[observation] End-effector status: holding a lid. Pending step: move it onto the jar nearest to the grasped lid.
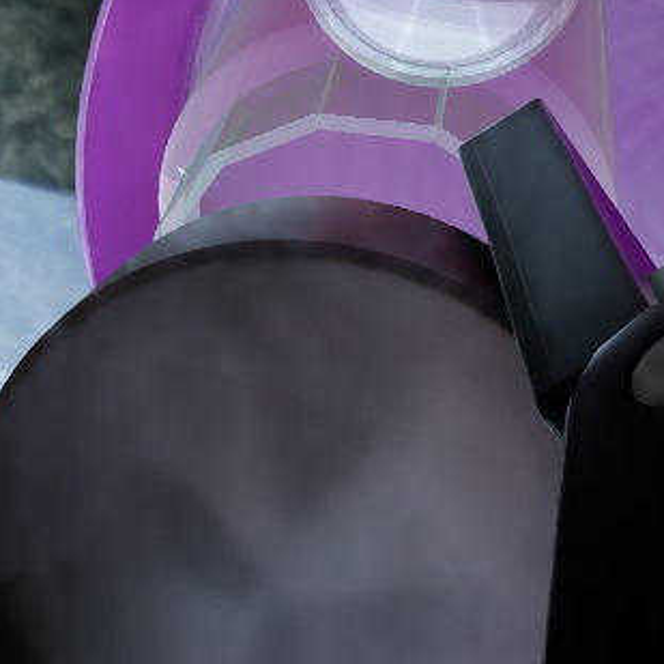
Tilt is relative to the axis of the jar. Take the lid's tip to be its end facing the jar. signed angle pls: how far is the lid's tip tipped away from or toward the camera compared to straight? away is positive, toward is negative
+19°
